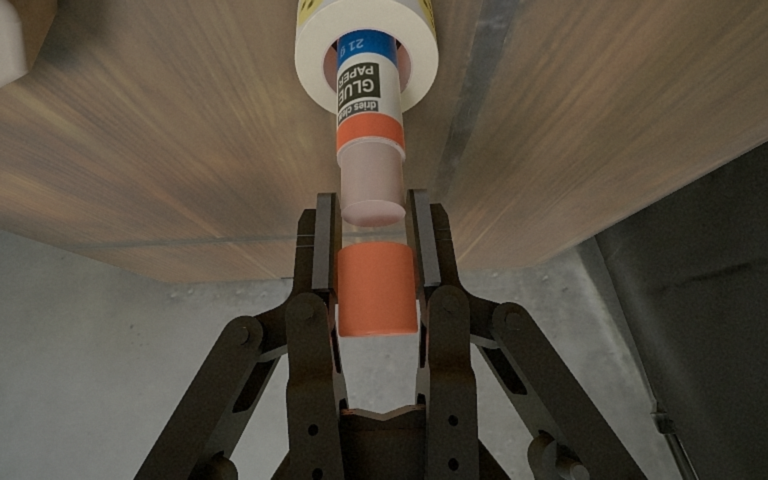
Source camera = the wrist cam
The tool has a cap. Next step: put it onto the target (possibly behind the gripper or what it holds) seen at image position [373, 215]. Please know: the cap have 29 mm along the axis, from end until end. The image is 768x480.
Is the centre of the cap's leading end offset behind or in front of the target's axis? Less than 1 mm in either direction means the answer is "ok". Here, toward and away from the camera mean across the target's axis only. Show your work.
Leading end at (375, 253), target at (373, 215)
Gap along the axis ≈ 13.7 mm
Pushed straight on, it lands at (373, 218)
Its miss has a component of 3.4 px away from the viewer
Scale that way ≈ 1.09 px/mm
Offset = 3.4 / 1.09 = 3.1 mm
=> behind
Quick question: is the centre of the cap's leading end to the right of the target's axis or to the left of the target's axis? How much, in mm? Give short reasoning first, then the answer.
Leading end at (375, 253), target at (373, 215)
Gap along the axis ≈ 13.7 mm
Pushed straight on, it lands at (373, 218)
Its miss has a component of 0.1 px to the right
Scale that way ≈ 2.67 px/mm
Offset = 0.1 / 2.67 = 0.0 mm
=> 0.0 mm
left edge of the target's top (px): (340, 216)
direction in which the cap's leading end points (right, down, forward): [-0.05, -0.94, 0.32]
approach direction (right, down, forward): [-0.05, -0.94, 0.34]
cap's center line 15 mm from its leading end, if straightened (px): (376, 294)
